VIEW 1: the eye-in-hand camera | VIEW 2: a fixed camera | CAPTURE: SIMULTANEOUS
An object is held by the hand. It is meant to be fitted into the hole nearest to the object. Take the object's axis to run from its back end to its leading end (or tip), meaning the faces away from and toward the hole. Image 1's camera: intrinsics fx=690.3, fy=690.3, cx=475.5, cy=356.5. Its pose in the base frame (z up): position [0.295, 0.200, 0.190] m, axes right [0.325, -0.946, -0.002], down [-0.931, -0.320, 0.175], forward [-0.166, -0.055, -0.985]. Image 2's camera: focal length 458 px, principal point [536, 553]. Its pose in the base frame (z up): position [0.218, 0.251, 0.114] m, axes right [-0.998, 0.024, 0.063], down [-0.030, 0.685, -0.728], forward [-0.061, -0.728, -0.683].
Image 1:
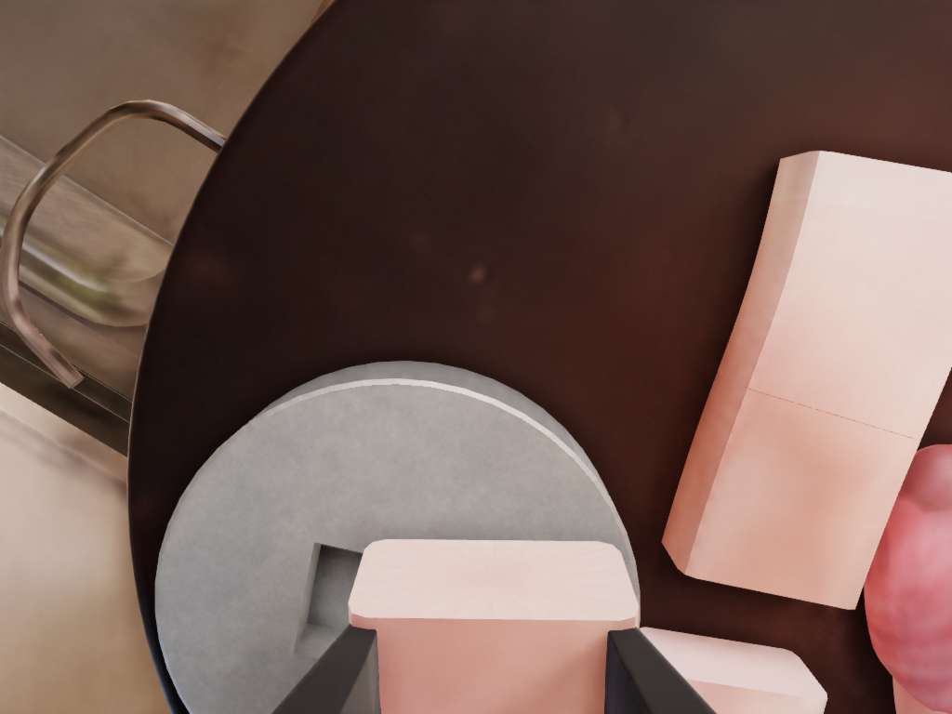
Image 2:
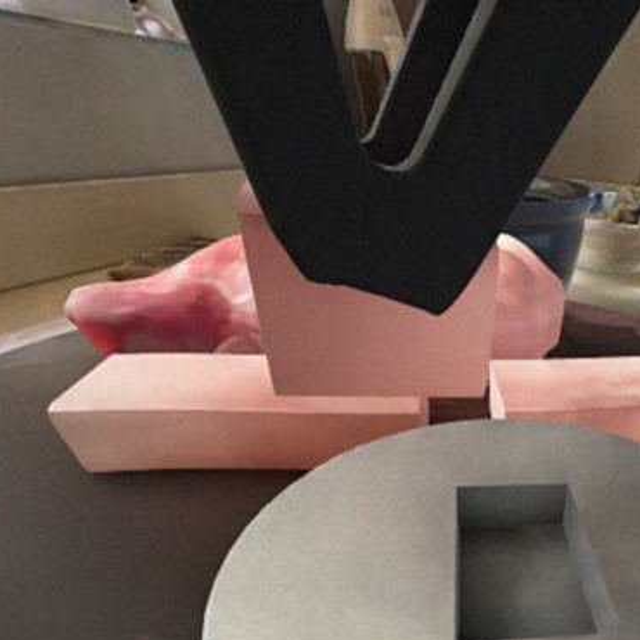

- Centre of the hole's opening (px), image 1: [397, 617]
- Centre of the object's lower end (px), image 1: [492, 605]
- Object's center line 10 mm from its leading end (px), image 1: [493, 648]
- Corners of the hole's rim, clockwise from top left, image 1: [313, 542], [504, 580], [477, 689], [292, 653]
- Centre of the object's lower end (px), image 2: [369, 348]
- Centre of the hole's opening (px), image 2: [524, 548]
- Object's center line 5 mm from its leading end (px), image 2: [367, 313]
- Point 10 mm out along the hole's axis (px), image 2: [527, 504]
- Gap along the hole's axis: 29.7 mm
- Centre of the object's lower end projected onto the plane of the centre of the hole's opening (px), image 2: [397, 504]
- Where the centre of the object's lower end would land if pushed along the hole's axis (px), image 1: [489, 528]
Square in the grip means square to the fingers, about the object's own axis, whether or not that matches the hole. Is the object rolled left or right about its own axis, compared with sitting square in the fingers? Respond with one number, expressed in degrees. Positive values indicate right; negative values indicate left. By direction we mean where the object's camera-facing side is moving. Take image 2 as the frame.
+1
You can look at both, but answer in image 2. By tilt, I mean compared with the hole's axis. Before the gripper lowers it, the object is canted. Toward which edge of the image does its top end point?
Right
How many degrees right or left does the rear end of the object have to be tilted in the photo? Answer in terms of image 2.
7° left.
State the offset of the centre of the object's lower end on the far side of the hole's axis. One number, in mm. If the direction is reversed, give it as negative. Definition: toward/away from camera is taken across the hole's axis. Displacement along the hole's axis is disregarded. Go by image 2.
+15.1
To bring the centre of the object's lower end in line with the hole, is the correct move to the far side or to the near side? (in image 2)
Near side
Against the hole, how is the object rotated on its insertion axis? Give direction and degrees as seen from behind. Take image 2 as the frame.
Anticlockwise 13°
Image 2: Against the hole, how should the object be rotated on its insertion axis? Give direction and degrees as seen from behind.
Clockwise 13°
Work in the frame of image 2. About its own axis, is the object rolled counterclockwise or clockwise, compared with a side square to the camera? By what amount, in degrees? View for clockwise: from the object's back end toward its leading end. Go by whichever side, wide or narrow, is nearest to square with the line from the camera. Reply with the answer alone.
6° counterclockwise
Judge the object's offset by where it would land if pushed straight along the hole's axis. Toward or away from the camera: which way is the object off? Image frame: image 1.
Toward the camera
